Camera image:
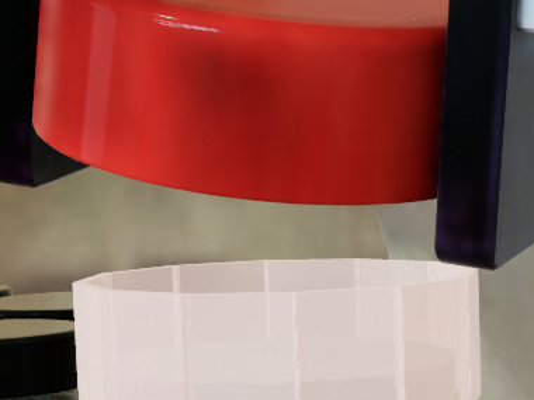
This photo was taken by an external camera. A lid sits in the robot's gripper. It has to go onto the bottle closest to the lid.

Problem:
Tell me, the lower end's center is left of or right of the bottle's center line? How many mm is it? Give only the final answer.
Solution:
1 mm left

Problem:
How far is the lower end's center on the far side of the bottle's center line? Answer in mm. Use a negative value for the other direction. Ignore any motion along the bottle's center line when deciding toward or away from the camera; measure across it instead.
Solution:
-2

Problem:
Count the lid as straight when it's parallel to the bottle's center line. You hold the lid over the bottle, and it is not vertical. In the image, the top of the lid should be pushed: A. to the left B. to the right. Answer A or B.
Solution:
A

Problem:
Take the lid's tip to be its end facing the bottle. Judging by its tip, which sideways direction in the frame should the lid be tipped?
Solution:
Right

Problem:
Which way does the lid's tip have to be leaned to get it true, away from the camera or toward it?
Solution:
Toward

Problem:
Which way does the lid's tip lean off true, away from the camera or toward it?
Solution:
Away

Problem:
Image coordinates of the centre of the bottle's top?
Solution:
(278, 275)

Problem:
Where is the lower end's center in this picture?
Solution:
(269, 140)

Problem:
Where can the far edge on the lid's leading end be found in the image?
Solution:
(273, 88)

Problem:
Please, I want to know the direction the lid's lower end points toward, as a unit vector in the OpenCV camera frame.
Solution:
[-0.13, 0.93, 0.35]

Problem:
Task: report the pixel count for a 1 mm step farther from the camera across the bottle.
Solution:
0.7

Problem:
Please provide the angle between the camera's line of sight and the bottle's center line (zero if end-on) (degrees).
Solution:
85

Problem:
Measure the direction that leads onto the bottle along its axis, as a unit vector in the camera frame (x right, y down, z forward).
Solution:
[0.02, 0.99, 0.15]

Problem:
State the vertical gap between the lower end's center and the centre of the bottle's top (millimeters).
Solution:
16

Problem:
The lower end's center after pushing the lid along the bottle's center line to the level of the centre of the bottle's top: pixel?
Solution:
(274, 276)

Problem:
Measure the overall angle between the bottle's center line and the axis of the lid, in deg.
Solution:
15
